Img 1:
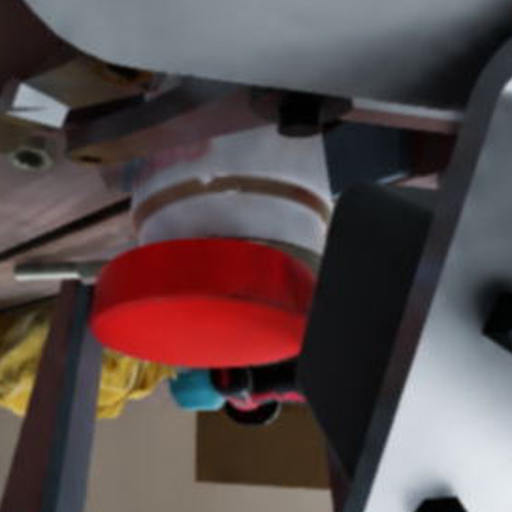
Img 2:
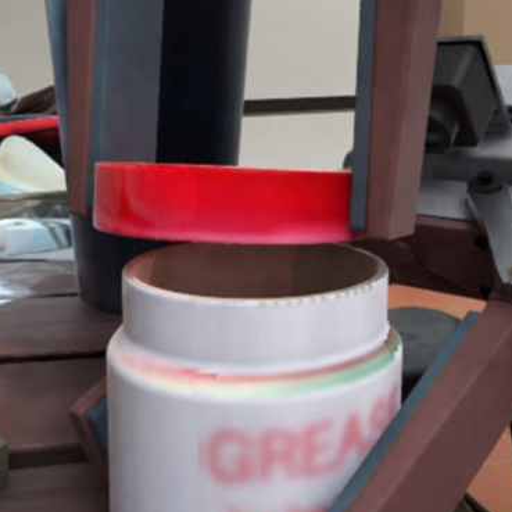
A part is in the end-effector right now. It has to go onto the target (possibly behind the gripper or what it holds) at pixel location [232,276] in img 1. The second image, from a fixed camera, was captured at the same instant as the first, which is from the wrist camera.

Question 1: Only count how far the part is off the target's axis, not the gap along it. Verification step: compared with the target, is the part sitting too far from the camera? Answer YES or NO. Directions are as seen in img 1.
NO

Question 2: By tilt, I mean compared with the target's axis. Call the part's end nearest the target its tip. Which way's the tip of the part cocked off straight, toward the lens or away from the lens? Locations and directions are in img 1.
Away

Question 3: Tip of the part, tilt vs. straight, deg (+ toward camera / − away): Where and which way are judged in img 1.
-6°

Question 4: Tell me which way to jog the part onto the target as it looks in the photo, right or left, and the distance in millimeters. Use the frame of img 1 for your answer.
Right, 7.2 millimeters

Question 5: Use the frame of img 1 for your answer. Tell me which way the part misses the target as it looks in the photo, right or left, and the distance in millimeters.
Left, 7.2 millimeters

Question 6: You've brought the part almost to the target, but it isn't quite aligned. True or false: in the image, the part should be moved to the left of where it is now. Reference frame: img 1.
False
